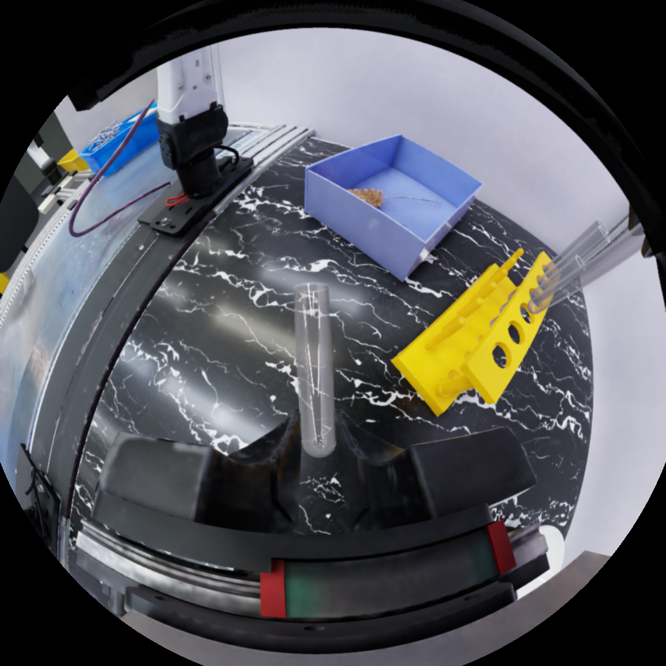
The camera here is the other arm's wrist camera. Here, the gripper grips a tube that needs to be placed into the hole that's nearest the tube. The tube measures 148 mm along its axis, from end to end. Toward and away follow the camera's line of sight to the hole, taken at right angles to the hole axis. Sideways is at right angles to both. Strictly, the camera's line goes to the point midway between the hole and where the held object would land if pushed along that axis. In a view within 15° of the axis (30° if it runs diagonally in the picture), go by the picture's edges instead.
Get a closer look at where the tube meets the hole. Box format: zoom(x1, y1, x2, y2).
zoom(480, 250, 580, 350)
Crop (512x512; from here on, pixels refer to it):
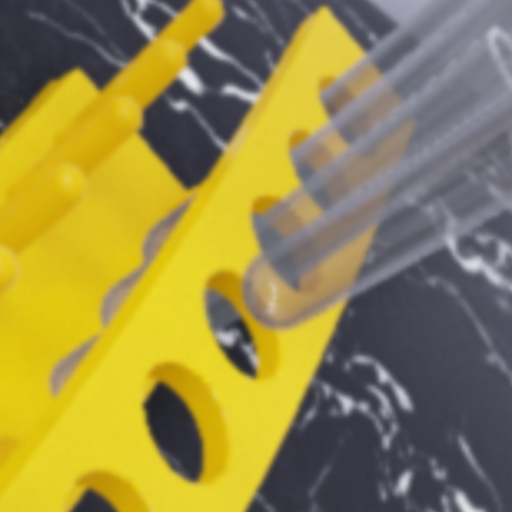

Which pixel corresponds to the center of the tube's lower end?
(251, 305)

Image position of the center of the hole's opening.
(244, 324)

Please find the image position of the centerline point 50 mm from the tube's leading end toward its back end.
(452, 185)

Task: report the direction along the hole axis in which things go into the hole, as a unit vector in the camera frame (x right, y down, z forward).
[-0.09, 0.36, 0.93]

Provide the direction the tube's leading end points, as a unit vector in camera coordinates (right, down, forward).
[-0.16, 0.32, 0.93]

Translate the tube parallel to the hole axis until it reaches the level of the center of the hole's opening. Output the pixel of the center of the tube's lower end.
(245, 309)

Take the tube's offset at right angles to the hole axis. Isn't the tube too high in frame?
Yes

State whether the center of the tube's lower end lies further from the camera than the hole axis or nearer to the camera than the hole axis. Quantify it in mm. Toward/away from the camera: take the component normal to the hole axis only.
Further, 2.9 mm

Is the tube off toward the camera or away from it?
away

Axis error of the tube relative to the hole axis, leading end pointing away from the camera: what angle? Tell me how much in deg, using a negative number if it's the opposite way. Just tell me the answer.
-3

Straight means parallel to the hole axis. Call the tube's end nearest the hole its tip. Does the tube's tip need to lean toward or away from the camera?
It needs to lean away from the camera.
